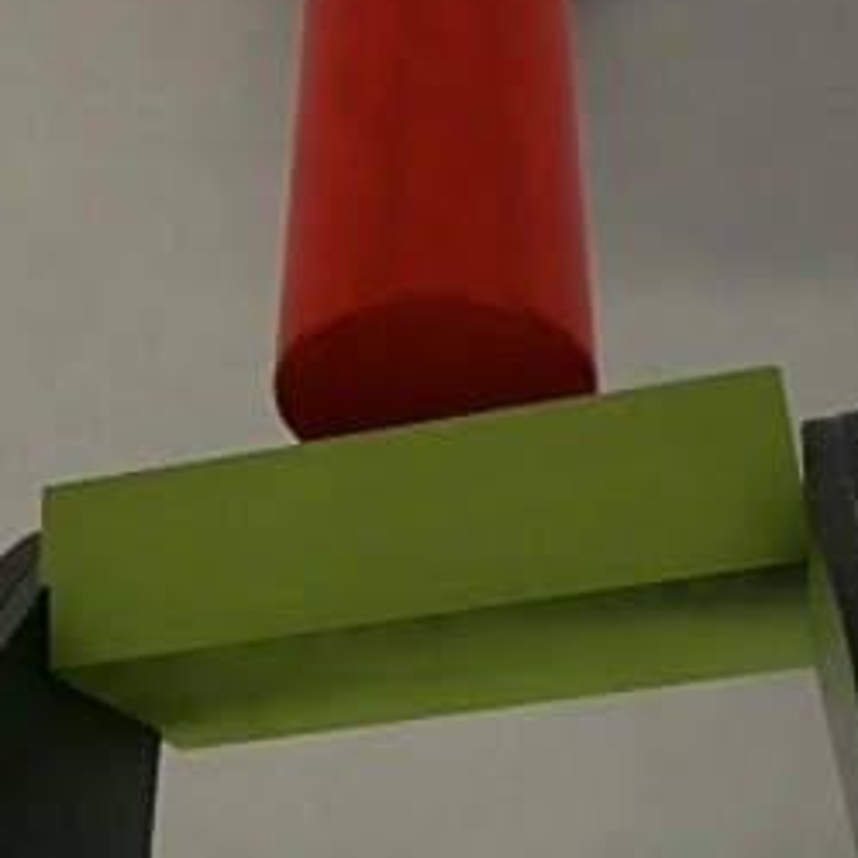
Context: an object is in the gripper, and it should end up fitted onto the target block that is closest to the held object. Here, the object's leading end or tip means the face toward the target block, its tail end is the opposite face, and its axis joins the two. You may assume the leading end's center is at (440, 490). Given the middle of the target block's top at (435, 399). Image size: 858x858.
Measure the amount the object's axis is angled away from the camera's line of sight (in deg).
69 degrees
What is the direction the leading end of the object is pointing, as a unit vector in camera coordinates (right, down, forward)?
[-0.07, -0.88, 0.47]
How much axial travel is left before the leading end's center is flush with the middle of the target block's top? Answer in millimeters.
8.3 mm
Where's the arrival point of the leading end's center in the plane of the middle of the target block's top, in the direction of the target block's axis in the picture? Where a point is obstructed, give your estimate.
(440, 397)
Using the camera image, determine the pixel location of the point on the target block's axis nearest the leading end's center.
(435, 491)
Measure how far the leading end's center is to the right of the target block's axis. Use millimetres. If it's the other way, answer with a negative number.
0.4
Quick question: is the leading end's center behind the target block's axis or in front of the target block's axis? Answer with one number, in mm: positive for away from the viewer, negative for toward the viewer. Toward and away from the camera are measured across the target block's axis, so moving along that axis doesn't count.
-0.2
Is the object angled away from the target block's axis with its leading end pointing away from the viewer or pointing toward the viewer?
toward
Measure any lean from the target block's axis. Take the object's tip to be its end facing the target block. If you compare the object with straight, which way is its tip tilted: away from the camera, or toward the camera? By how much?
Toward the camera, 13 degrees
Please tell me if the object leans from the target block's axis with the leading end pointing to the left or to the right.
left
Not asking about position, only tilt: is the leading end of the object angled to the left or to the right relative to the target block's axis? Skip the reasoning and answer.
left
